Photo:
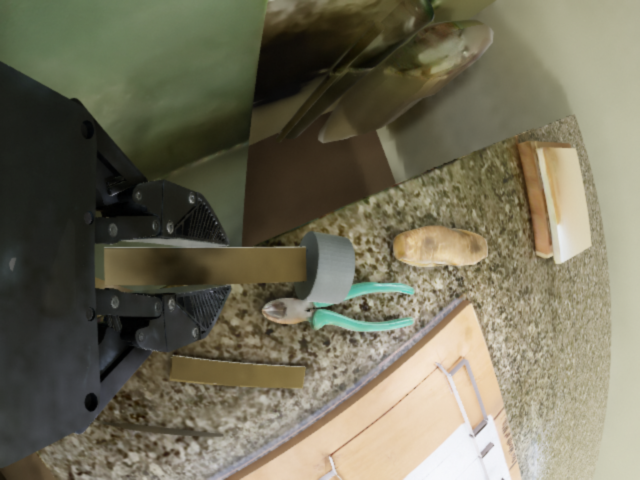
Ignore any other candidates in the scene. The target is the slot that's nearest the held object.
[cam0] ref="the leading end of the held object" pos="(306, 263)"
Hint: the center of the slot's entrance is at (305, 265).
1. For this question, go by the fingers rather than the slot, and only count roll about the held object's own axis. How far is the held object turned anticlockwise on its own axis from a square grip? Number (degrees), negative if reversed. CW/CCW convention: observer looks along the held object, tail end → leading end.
-1

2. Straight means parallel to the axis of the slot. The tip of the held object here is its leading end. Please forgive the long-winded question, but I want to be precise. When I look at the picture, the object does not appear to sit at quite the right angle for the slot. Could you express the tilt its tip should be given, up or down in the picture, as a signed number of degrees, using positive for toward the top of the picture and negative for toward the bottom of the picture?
-9°

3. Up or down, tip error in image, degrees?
Up 9°

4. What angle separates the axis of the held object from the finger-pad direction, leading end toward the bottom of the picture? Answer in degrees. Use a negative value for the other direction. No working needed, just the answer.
0

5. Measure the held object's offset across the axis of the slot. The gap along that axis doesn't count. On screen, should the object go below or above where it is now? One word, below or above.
below

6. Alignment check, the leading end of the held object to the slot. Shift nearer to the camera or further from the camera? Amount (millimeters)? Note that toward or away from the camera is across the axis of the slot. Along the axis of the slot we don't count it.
Hard to tell from this view: probably between 13.0 mm further and 23.0 mm further. I'd look again from closer, or from another side.
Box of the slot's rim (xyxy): [302, 249, 307, 282]
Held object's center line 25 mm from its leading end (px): (270, 264)
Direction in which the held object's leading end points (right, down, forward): [0.93, 0.00, 0.37]
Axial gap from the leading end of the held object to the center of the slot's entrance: 5.5 mm
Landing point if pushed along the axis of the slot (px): (313, 264)
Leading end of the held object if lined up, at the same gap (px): (298, 264)
